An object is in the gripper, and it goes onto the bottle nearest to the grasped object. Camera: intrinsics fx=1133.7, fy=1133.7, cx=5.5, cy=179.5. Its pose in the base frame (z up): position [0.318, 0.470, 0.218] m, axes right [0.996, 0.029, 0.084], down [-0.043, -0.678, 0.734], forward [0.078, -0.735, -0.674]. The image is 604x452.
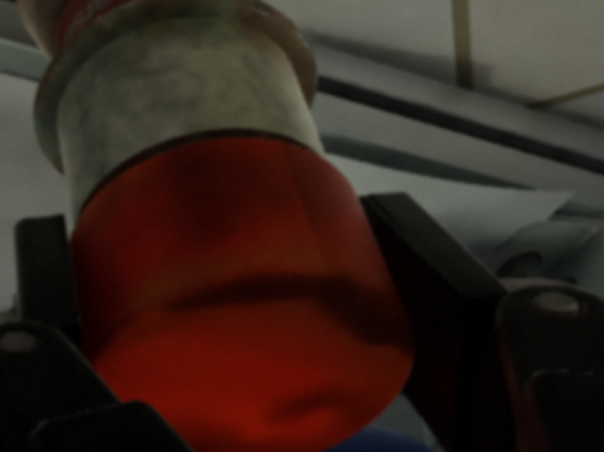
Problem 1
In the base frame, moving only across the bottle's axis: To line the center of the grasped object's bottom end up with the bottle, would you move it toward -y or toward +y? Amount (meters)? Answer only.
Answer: 0.003 m +y

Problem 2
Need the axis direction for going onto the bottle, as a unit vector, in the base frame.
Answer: [0.00, 0.00, -1.00]

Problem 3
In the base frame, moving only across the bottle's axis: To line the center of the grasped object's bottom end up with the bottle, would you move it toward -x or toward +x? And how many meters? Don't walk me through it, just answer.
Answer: 0.001 m -x

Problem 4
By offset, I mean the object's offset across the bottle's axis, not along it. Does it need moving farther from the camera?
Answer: No.

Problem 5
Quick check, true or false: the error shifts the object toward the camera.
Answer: False

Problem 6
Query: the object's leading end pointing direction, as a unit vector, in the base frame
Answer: [0.02, -0.07, -1.00]

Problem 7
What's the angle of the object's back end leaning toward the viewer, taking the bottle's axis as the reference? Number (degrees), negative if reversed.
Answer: 4

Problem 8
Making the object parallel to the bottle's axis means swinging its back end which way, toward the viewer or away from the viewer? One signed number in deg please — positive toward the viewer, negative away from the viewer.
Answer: -4
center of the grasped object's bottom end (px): (212, 247)
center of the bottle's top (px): (205, 221)
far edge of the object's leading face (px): (236, 334)
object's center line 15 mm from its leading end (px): (234, 328)
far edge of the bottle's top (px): (225, 295)
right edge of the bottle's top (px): (338, 187)
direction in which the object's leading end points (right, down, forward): [-0.06, -0.68, 0.73]
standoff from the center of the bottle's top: 0.002 m
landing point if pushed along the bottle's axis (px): (209, 235)
